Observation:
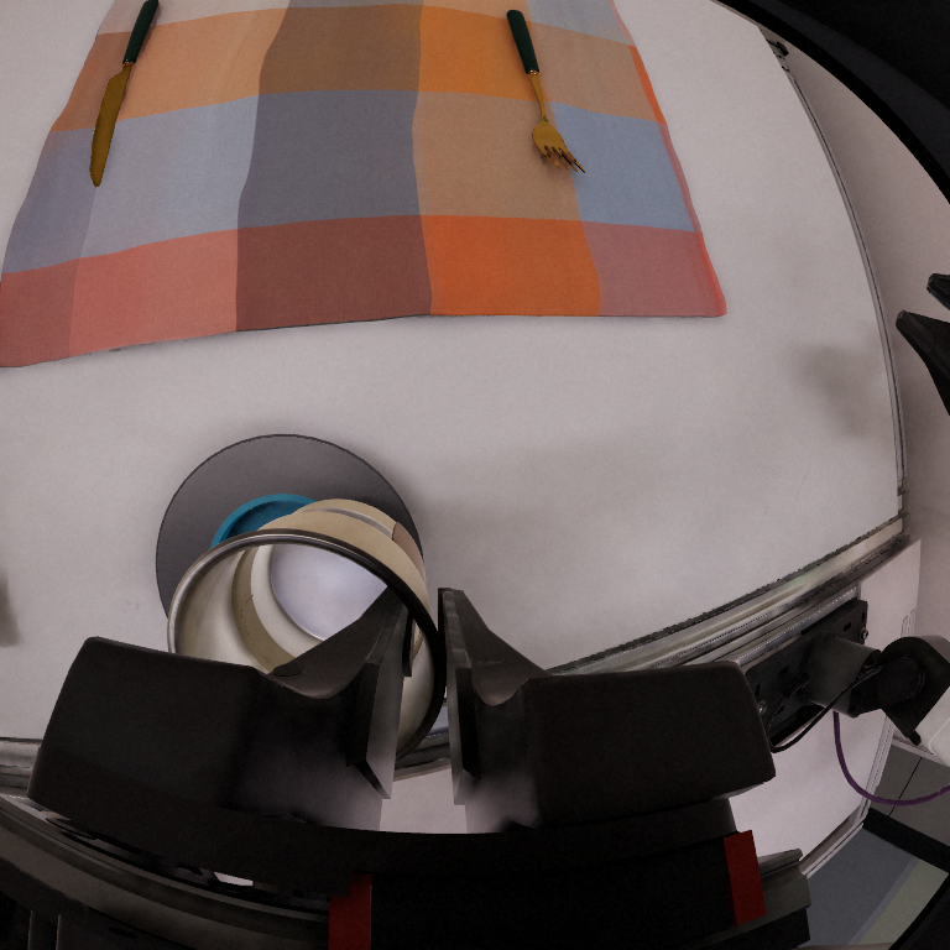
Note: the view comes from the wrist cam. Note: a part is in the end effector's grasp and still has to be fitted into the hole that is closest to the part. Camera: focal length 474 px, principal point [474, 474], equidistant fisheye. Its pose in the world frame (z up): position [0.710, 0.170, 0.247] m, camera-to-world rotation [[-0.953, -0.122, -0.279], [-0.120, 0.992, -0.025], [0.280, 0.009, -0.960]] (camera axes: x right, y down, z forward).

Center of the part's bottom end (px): [343, 576]
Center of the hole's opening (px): [285, 577]
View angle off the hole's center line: 14.3°
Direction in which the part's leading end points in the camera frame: [-0.11, -0.12, 0.99]

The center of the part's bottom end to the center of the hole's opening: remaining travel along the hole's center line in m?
Can't tell exactly when looking along the axis: probably 0.0100 to 0.0330 m. A look from the side would help.
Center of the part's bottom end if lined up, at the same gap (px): [282, 584]
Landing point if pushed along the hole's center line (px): [342, 569]
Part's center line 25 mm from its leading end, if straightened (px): [343, 590]

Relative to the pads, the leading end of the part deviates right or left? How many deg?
2.9° left

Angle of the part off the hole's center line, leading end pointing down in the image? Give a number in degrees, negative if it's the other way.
-6.6

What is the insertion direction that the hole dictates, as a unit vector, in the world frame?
[0.00, 0.00, -1.00]

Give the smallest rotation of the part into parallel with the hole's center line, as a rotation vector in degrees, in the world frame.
[8, -9, 0]

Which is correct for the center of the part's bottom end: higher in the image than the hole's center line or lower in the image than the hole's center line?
Higher

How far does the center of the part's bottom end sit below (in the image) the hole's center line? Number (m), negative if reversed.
-0.0033

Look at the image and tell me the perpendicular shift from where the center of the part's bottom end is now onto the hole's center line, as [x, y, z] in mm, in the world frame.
[25.6, 6.6, 0.0]

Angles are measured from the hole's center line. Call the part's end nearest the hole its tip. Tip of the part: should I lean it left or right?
Left.

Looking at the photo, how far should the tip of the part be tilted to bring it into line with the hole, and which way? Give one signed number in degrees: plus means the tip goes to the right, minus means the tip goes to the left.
-10.0°

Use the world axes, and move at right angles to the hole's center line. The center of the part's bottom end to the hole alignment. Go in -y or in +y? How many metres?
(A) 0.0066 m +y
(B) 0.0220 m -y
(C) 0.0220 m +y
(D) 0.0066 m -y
A
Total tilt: 12.0°
